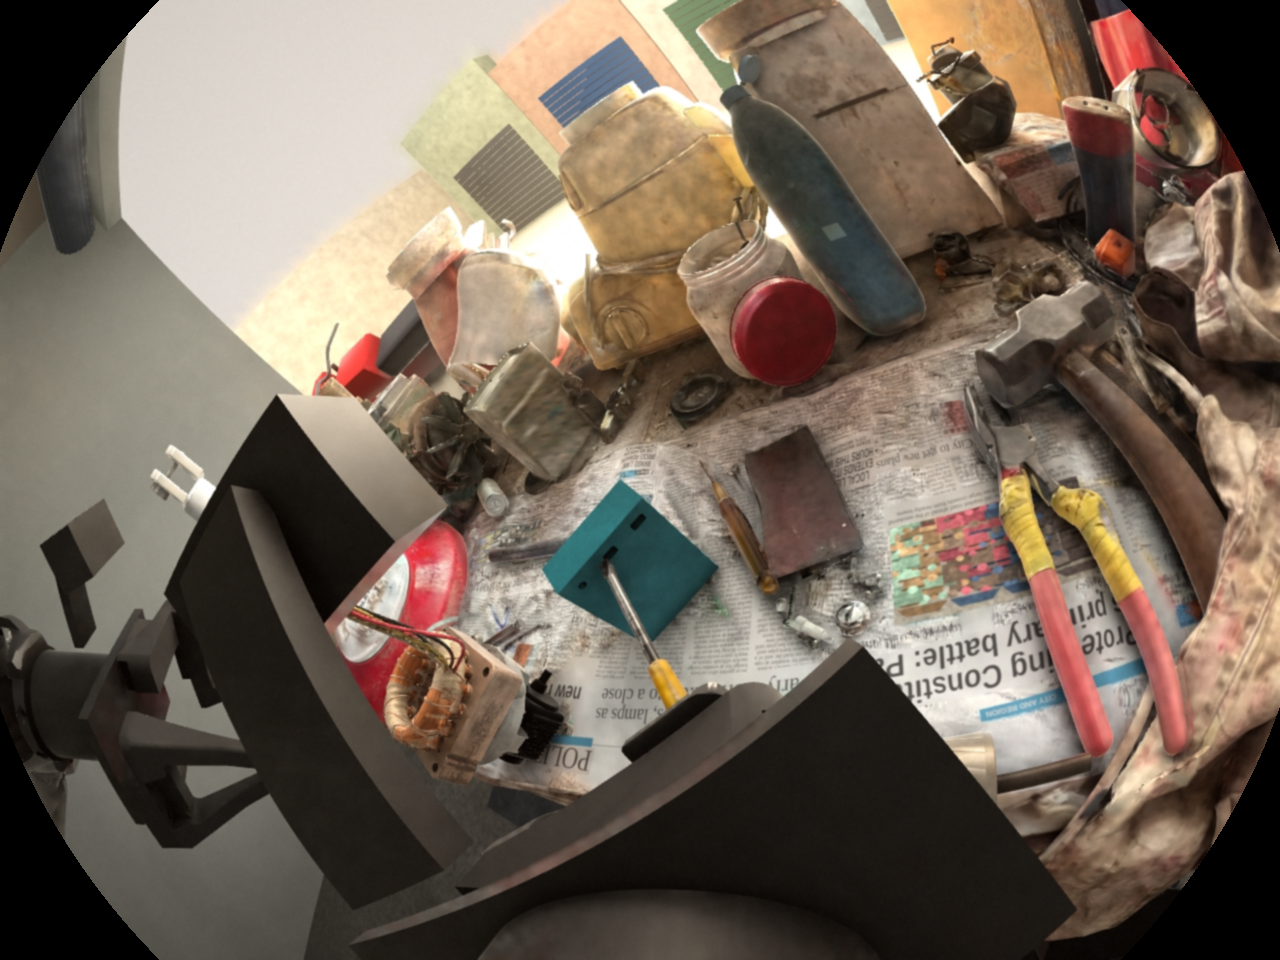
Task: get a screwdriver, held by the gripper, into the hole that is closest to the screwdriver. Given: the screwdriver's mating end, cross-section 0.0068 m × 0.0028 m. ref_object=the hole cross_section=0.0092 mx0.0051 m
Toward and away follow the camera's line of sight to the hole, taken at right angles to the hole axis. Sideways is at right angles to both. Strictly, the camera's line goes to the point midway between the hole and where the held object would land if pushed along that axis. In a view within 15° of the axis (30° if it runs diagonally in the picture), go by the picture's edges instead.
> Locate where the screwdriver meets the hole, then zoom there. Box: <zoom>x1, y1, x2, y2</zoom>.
<zoom>550, 510, 650, 610</zoom>
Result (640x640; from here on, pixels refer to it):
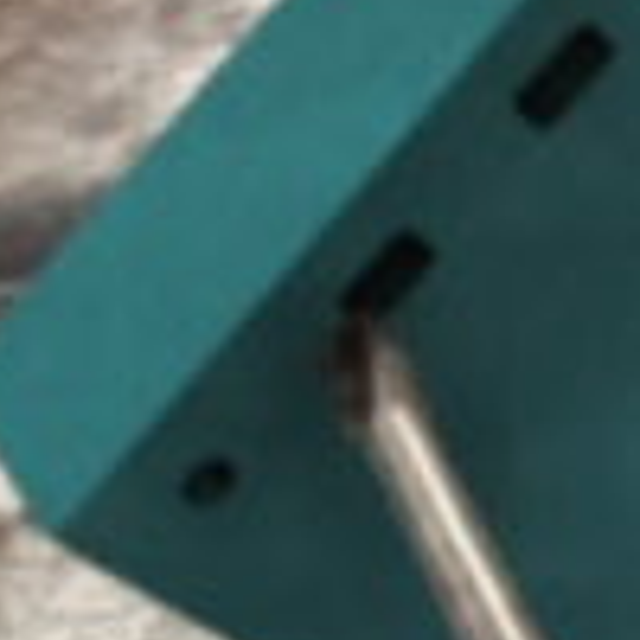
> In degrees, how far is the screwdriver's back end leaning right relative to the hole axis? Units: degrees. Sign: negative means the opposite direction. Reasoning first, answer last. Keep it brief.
Leading end at x=342, y=327
30 mm back along its center line: x=475, y=565
If it were straight, that would be at x=521, y=536
The difference has a component of 53.1 px left
At about 14.06 px/mm, that's 53.1 / 14.06 = 3.8 mm
Its back end leans asin(3.8 / 30) = 7° that way, so its leading end points right
So: -7
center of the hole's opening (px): x=385, y=282
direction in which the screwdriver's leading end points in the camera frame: [-0.37, -0.43, 0.82]
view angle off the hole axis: 40°
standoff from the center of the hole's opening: 1.9 mm
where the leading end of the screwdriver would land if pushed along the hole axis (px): x=332, y=316
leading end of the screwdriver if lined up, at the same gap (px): x=395, y=293
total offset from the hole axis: 5.0 mm
